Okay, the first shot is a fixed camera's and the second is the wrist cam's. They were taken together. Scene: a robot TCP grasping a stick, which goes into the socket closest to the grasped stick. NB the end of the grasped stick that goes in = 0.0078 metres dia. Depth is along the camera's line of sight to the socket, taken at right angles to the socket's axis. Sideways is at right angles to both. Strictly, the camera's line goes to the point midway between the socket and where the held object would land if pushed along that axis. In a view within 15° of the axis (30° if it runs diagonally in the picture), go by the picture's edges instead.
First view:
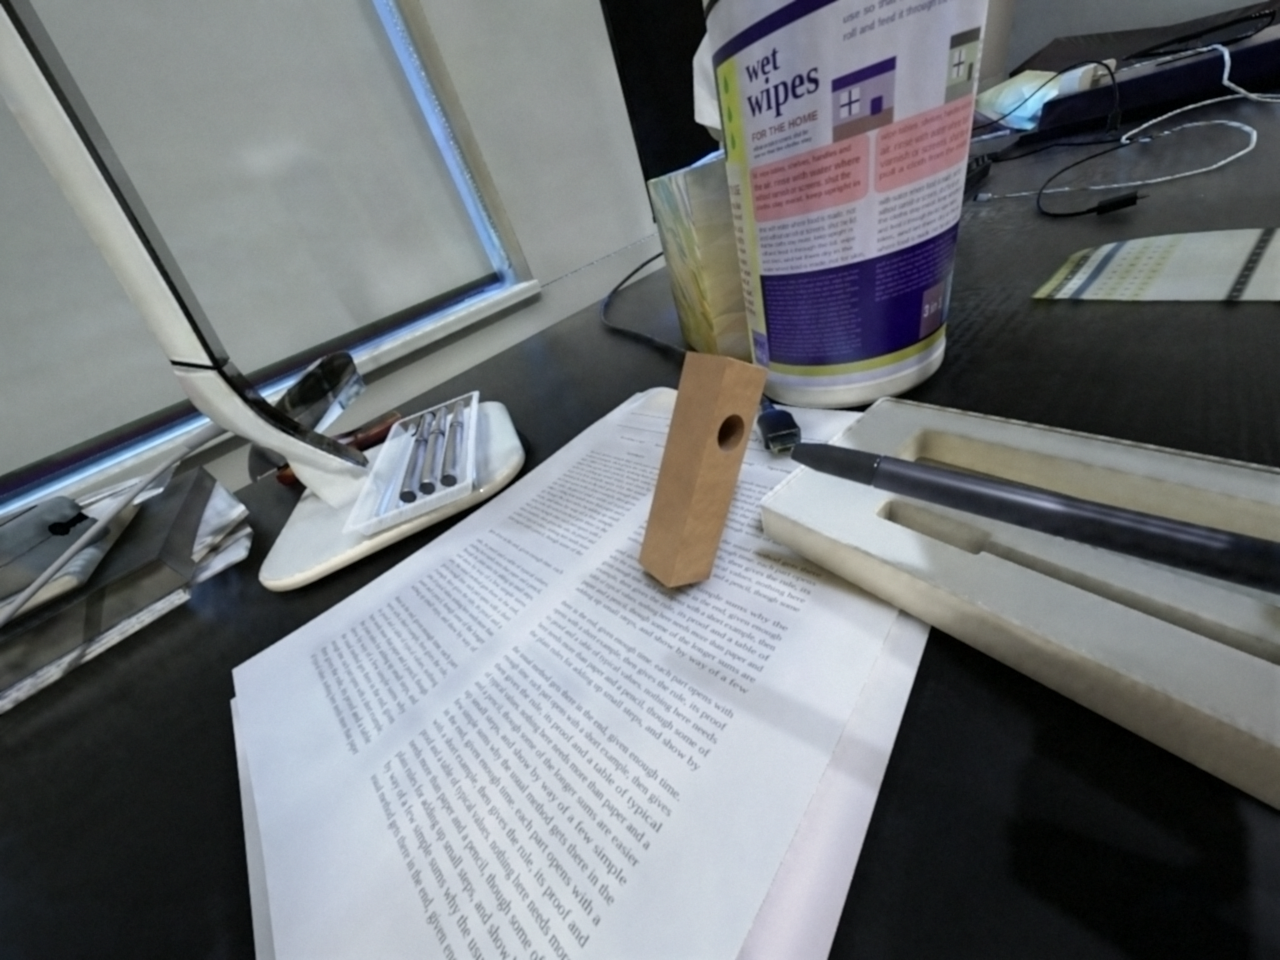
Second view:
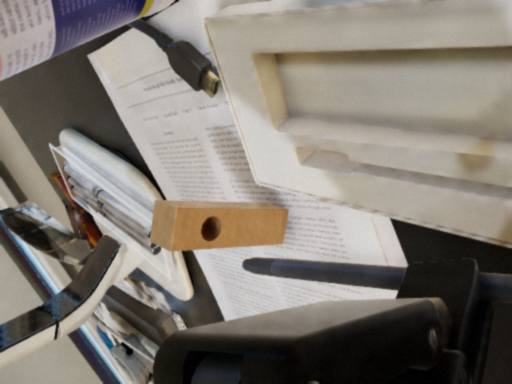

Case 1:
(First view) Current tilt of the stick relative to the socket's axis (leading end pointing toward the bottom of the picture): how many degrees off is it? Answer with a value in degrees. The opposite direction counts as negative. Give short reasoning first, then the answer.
Leading end at (791, 450)
50 mm back along its center line: (1030, 508)
If it were straight, that would be at (1023, 523)
The difference has a component of 17.6 px toward the top of the picture
At about 5.31 px/mm, that's 17.6 / 5.31 = 3.3 mm
Its tail end leans asin(3.3 / 50) = 4° that way, so its leading end points toward the bottom of the picture
Final answer: 4
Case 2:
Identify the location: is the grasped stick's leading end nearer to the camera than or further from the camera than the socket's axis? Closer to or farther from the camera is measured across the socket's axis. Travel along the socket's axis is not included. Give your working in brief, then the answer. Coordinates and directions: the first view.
The first view: leading end at (791, 450), socket at (731, 433)
The second view: leading end at (244, 264), socket at (211, 228)
Let g be the gap along the axis, d the offset away from the first view's camera, and s the offset downward in the first view
s ≈ -0.6 mm
In the first view it looks 16.8 mm out along the axis: 0.78 g + 0.63 d = 16.8
In the second view it looks 9.9 mm across the axis (down is positive): -0.98 d - 0.19 s = 9.9
Solving: g = 29.6 mm, d = -10.0 mm
Final answer: Nearer
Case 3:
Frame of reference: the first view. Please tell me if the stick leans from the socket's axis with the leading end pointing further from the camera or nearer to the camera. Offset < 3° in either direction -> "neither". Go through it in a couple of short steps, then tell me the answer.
If it were straight, the stick would be seen about 59° from end-on
It's seen about 72° from end-on
Its tail end leans 72 - 59 = 13° further from the camera, so its leading end points nearer to the camera
Final answer: Nearer
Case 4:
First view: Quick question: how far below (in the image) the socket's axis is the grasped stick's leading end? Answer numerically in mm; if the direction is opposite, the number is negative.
-0.6
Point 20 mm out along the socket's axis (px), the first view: (780, 449)
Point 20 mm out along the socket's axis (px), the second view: (237, 238)
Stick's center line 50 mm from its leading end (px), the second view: (328, 272)
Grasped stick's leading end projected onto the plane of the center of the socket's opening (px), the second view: (206, 247)
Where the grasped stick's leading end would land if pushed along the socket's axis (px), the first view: (713, 425)
